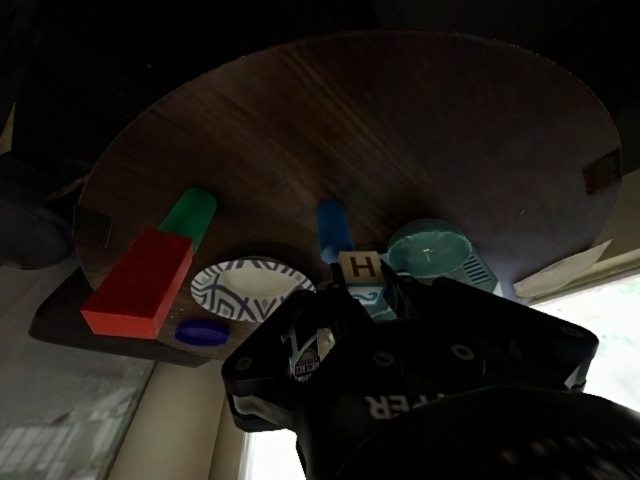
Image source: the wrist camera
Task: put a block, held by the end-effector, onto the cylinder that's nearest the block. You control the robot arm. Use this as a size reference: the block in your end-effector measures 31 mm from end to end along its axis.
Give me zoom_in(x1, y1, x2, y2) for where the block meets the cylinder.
zoom_in(280, 220, 400, 340)
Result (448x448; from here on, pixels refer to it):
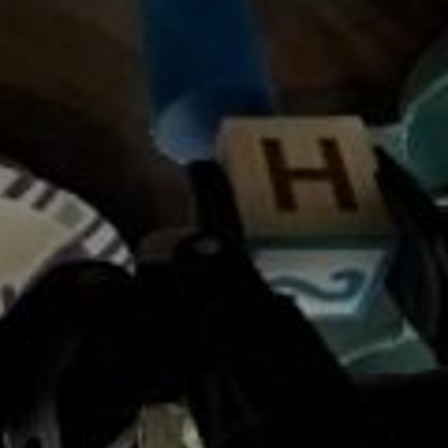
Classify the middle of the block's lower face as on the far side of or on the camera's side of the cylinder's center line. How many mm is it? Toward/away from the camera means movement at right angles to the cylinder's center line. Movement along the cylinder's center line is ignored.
far side, 4 mm
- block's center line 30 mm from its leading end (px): (307, 280)
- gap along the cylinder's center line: 8 mm
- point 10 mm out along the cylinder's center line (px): (222, 164)
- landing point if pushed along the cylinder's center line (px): (271, 131)
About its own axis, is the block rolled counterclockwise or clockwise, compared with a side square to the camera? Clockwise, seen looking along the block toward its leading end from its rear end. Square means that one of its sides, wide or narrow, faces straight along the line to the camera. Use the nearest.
clockwise
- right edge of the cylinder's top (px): (279, 116)
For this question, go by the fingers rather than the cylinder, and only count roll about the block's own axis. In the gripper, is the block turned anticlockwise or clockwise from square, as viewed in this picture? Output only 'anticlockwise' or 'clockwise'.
clockwise
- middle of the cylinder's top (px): (215, 129)
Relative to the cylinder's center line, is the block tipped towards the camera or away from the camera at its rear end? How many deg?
towards, 1°
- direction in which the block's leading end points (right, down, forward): [-0.07, -0.70, 0.71]
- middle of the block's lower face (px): (277, 159)
